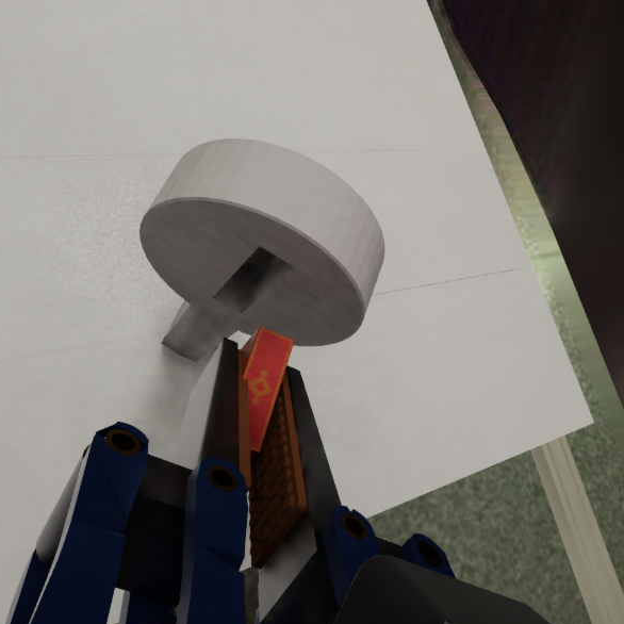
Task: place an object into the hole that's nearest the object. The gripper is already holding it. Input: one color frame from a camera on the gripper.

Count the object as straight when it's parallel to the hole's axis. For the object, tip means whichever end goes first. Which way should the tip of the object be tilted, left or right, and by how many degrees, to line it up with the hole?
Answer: Right, 5 degrees
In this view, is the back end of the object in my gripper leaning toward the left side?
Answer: No
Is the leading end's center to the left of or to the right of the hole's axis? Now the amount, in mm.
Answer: right, 11.3 mm
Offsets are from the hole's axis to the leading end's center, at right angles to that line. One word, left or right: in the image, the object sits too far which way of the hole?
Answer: right
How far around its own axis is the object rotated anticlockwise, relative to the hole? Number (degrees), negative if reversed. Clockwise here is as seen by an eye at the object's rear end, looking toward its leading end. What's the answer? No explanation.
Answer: 7
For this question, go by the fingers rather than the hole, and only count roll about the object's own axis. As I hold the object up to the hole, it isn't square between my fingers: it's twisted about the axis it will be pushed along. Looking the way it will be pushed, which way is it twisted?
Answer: Counterclockwise
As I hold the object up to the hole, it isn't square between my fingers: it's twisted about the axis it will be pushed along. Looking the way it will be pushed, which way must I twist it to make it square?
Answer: Clockwise
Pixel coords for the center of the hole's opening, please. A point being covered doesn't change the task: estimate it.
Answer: (249, 283)
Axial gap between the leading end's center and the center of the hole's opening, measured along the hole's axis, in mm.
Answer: 20.6 mm
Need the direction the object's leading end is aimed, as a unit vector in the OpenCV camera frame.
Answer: [0.27, -0.86, 0.43]
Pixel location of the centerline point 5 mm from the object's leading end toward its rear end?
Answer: (252, 369)
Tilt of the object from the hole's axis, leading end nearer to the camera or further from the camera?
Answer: nearer
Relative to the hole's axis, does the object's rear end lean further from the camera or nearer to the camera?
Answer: further
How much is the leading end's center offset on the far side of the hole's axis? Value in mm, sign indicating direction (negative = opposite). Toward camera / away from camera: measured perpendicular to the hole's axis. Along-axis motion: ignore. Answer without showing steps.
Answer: 0.6
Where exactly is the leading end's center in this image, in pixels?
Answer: (257, 354)
